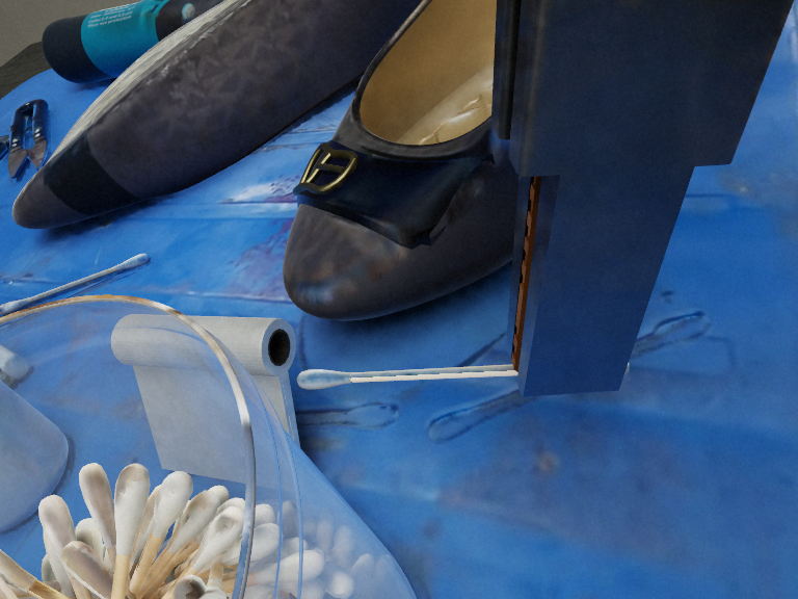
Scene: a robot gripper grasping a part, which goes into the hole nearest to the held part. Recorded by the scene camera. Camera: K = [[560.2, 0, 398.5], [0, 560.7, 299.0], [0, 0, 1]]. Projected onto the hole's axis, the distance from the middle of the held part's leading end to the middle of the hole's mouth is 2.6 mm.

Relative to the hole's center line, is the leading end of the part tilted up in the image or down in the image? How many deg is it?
6° down
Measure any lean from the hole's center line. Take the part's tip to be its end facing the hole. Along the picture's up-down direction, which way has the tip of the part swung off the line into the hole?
Downward
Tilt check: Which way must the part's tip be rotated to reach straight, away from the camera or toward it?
The tip must be rotated 7° toward the camera.
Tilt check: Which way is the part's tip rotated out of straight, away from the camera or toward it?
The tip is rotated 7° away from the camera.
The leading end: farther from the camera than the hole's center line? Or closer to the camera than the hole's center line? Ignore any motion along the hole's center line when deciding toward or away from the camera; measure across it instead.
Farther
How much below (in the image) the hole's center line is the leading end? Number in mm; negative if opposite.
7.0
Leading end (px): (299, 380)
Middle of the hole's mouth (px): (279, 347)
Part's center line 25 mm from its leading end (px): (391, 375)
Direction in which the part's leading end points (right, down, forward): [-0.85, 0.11, 0.51]
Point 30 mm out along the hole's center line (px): (401, 354)
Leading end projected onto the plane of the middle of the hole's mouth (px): (290, 379)
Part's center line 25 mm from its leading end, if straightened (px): (398, 388)
